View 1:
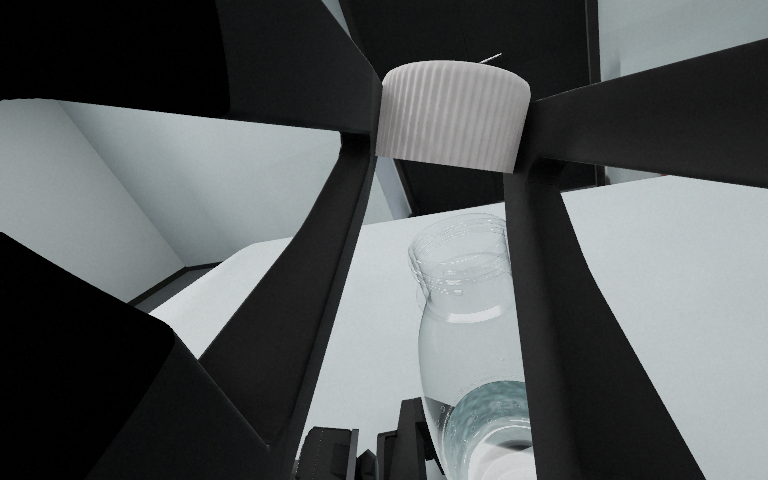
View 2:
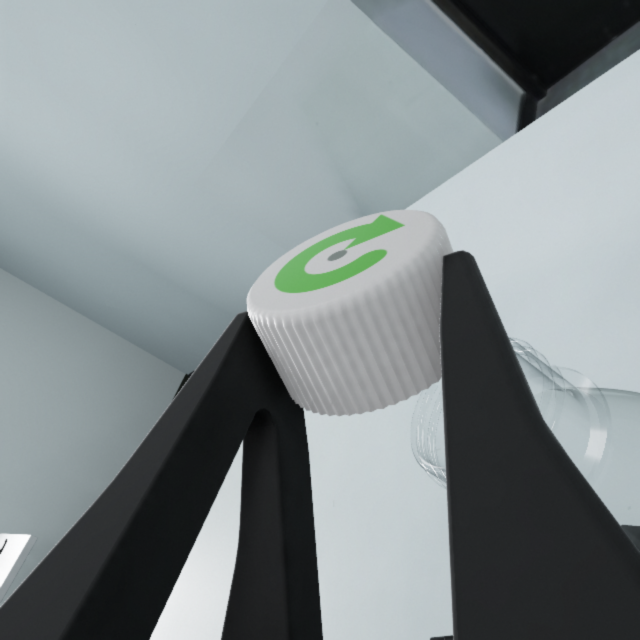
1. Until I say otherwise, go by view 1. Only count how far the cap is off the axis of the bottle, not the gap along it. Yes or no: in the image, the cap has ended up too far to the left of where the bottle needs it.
No
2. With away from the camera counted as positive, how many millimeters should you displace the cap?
2.8 mm
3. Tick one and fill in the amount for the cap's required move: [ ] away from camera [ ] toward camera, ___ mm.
Away from camera, 2.8 mm
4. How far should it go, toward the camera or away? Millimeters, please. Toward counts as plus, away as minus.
-2.8 mm
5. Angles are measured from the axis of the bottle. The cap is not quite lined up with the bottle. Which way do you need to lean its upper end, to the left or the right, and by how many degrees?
To the left, 26.0°
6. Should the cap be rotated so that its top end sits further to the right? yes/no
no
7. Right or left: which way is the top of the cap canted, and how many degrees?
Right, 26.0 degrees
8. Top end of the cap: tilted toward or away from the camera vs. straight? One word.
away
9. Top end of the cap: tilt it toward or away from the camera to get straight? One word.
toward
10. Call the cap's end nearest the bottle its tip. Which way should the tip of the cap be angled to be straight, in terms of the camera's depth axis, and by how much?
Away from the camera, 12.6°
